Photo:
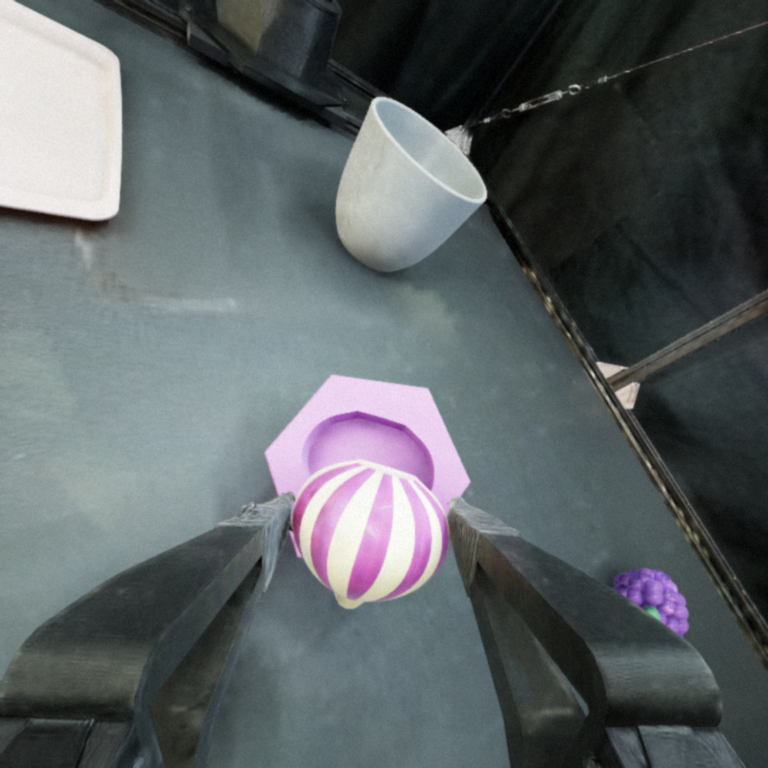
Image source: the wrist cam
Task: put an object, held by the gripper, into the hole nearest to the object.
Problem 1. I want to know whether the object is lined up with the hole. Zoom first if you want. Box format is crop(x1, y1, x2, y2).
crop(110, 330, 520, 740)
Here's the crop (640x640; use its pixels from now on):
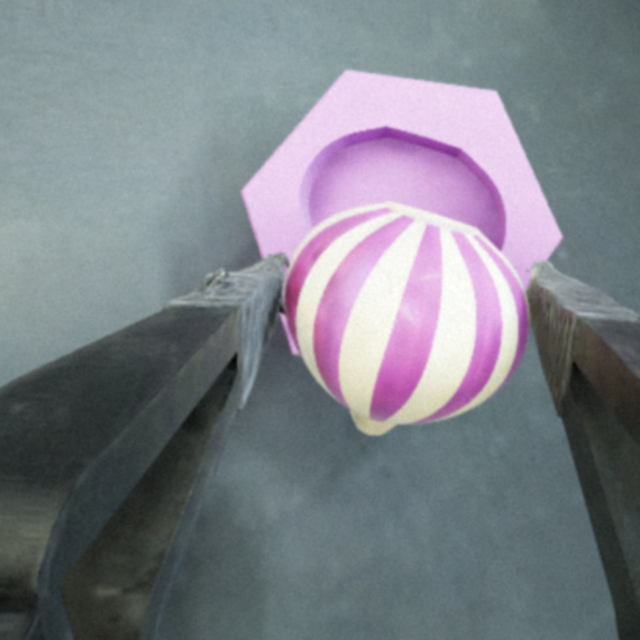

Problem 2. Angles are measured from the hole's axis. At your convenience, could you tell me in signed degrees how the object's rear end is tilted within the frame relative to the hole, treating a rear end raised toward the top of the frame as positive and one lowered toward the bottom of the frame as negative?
-11.1°

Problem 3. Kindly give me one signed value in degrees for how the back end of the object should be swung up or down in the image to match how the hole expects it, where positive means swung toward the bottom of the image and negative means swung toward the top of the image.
-11.1°

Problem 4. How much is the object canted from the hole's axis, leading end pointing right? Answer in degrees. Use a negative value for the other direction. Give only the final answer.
-2.1

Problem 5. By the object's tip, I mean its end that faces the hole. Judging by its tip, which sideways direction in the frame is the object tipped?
Left

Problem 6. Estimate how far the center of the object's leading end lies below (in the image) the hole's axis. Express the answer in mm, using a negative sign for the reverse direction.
22.4

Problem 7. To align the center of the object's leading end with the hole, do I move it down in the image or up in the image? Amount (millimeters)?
up, 22.4 mm
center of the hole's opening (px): [401, 213]
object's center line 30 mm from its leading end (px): [409, 350]
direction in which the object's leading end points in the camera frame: [-0.06, 0.09, 0.99]

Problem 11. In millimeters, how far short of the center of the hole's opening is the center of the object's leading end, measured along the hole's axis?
Can't tell exactly when looking along the axis: roughly 15 to 33 mm. A side view would help.
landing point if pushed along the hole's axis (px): [406, 294]
